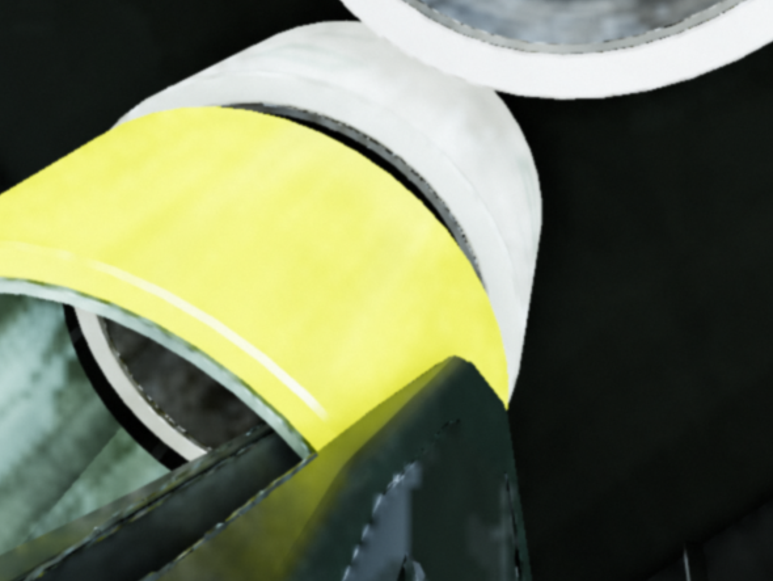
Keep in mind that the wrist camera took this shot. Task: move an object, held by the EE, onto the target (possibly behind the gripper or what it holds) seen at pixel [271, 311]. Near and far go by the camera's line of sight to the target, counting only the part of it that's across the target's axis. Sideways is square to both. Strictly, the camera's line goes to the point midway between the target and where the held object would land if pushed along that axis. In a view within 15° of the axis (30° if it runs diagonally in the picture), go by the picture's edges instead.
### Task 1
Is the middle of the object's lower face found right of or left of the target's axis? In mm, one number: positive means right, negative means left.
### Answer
0.7
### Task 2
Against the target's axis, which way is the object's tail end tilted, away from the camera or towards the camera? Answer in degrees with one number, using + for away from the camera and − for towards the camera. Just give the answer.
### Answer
4.1
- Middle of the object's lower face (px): [247, 351]
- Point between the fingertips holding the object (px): [393, 357]
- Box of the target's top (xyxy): [64, 73, 520, 510]
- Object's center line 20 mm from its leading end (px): [191, 427]
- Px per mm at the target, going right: 5.4
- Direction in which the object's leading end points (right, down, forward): [0.36, -0.40, 0.85]
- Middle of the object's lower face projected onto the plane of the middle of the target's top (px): [273, 315]
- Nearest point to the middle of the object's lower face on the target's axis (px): [245, 346]
